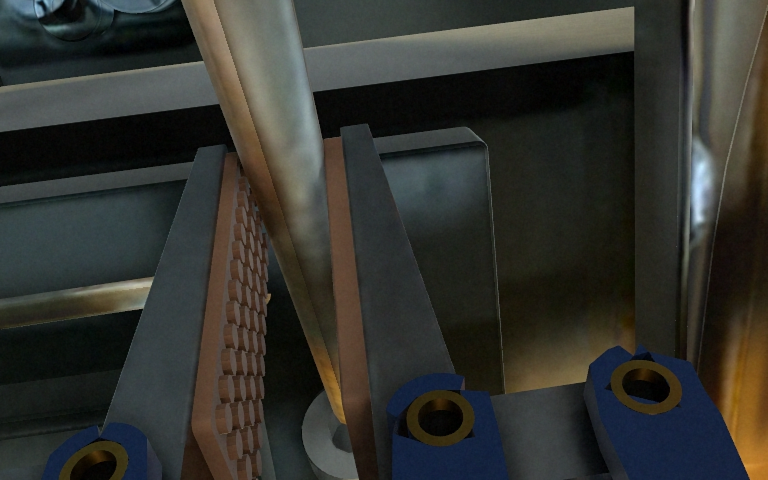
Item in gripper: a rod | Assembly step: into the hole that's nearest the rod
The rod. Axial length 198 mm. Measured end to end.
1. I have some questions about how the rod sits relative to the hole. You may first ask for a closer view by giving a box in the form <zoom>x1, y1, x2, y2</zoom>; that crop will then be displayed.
<zoom>300, 340, 440, 480</zoom>
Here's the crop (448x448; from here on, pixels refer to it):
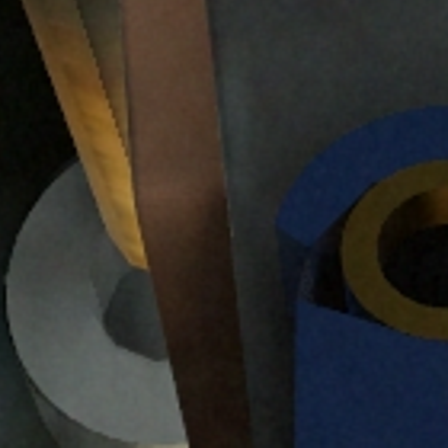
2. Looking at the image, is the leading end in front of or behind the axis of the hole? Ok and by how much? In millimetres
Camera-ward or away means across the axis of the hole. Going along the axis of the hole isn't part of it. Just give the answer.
Behind, 4.5 mm
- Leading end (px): x=177, y=205
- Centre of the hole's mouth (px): x=170, y=279
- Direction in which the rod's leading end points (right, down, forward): [0.07, 0.55, 0.83]
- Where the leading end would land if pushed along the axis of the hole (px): x=182, y=227
